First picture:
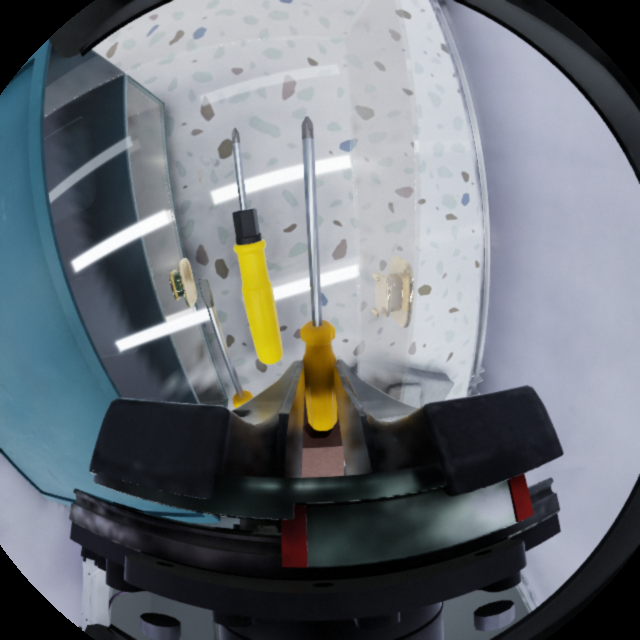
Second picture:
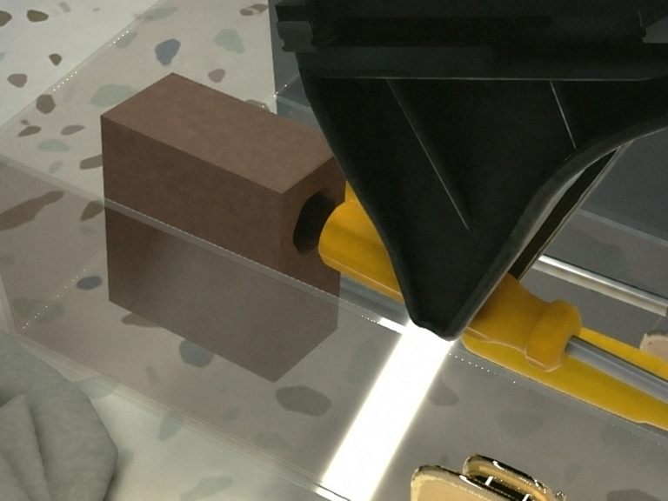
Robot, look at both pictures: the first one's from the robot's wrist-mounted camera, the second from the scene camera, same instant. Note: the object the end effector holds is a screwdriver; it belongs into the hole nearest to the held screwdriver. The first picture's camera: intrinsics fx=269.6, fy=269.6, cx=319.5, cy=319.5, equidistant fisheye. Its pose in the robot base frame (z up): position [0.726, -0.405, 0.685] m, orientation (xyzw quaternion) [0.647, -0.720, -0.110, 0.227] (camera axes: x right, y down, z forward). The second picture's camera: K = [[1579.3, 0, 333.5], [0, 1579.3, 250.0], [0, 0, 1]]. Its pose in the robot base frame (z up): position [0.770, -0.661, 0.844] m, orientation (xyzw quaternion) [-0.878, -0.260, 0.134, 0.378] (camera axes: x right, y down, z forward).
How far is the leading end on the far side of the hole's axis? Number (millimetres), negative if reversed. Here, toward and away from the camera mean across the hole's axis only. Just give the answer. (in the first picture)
-2.5
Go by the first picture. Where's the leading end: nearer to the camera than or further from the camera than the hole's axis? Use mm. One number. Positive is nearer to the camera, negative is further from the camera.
2.5
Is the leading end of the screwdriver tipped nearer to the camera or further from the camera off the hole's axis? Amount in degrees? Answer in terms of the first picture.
3° nearer
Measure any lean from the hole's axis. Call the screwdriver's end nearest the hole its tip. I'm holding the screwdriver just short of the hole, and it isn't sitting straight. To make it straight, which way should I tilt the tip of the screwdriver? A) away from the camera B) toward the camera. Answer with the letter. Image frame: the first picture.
A
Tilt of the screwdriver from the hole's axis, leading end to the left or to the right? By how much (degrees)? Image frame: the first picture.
0°
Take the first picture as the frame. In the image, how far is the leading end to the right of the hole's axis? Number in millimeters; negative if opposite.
2.6
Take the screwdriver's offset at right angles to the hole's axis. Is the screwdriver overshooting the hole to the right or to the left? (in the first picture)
right
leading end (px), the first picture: [322, 422]
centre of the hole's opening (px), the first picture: [319, 427]
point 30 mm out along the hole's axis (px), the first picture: [316, 395]
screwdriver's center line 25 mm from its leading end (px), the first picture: [321, 392]
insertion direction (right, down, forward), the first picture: [0.05, 0.88, 0.47]
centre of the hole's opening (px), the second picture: [314, 221]
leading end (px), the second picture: [334, 229]
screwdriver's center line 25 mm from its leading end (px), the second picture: [416, 269]
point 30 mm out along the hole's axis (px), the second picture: [411, 264]
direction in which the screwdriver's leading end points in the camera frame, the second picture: [-0.82, -0.40, 0.41]
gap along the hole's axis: 8.2 mm
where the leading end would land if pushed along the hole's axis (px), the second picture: [308, 218]
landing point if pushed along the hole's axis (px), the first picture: [323, 430]
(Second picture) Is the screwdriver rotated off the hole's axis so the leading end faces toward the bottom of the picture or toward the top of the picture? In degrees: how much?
2° up
